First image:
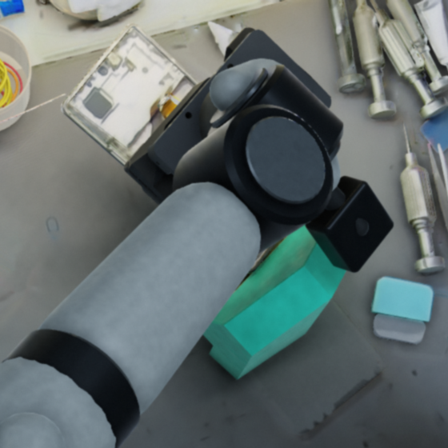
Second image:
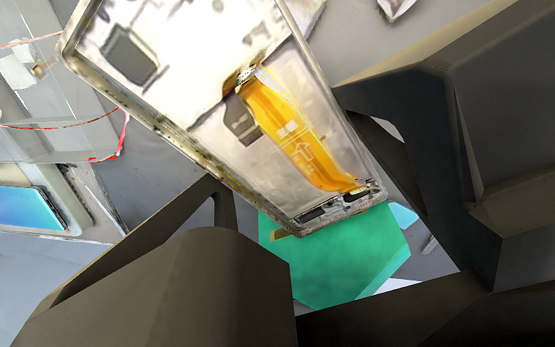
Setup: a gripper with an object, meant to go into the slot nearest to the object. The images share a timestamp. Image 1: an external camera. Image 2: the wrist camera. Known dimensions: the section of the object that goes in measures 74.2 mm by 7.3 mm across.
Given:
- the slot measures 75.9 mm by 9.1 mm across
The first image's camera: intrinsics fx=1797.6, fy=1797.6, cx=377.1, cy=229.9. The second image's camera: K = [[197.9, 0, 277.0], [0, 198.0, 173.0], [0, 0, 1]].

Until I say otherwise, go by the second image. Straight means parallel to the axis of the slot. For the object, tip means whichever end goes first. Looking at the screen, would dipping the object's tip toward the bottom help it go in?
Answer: No

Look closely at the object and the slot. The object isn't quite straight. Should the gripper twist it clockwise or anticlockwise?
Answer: clockwise

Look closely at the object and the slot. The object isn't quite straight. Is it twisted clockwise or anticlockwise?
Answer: anticlockwise

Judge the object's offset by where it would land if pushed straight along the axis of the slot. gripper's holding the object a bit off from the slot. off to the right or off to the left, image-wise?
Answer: to the right

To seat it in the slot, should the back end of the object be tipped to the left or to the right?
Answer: right

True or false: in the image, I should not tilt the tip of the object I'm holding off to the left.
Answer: False

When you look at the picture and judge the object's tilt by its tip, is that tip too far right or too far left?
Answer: The tip is too far right.
